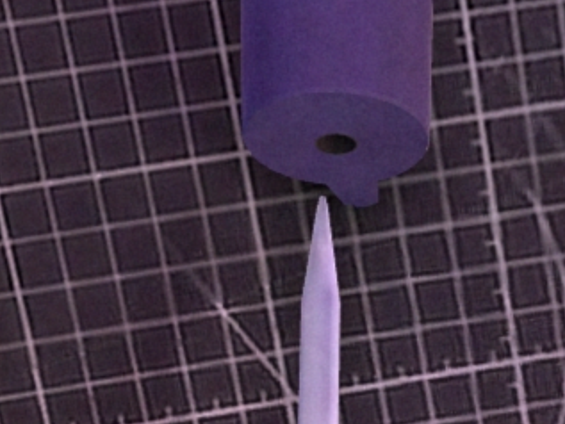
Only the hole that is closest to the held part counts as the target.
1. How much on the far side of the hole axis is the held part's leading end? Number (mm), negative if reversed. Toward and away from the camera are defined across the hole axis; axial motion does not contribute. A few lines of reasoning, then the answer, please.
Leading end at [322, 197], hole at [336, 144]
Gap along the axis ≈ 10.4 mm
Pushed straight in, it lands at [323, 131]
Its miss has a component of 12.5 px closer to the camera
Scale that way ≈ 3.01 px/mm
Offset = 12.5 / 3.01 = 4.2 mm
So: -4.2

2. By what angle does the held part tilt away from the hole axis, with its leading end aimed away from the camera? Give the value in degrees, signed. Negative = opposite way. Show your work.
If it were straight, the held part would be seen about 68° from end-on
It's seen about 54° from end-on
Its rear end leans 68 - 54 = 14° closer to the camera, so its leading end points farther from the camera
So: 14
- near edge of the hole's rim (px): [336, 134]
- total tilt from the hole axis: 14°
